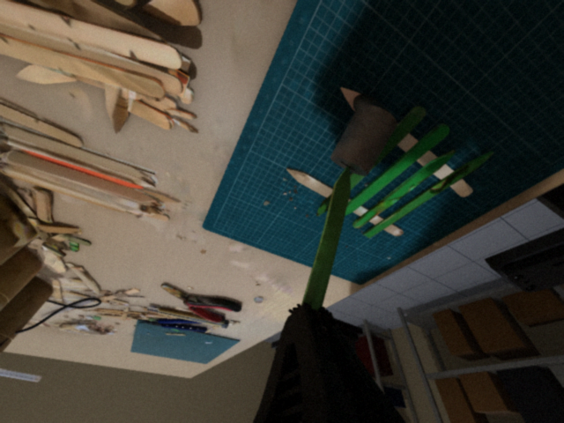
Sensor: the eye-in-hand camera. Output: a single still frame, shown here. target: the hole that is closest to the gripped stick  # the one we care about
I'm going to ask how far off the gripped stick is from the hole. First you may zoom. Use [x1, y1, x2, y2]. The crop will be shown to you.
[280, 130, 380, 230]
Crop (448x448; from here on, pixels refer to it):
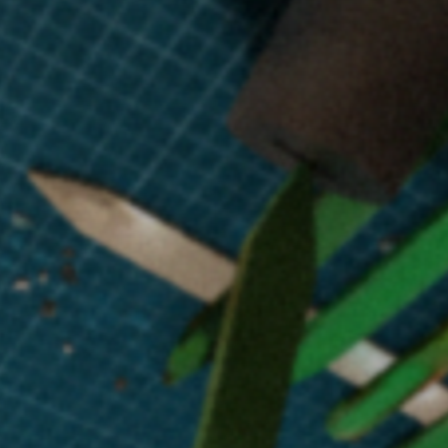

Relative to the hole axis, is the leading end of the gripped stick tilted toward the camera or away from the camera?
away

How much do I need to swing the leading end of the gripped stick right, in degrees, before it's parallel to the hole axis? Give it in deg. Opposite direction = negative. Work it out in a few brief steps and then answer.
Leading end at (303, 165)
30 mm back along its center line: (248, 370)
If it were straight, that would be at (188, 365)
The difference has a component of 51.6 px right
At about 7.98 px/mm, that's 51.6 / 7.98 = 6.5 mm
Its rear end leans asin(6.5 / 30) = 13° that way, so its leading end points left
=> 13
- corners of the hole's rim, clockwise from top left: (268, 140), (280, 140), (344, 183), (331, 181)
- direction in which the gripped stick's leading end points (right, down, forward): [0.32, -0.89, 0.32]
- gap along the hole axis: 0.8 mm
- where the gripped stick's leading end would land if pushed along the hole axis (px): (306, 160)
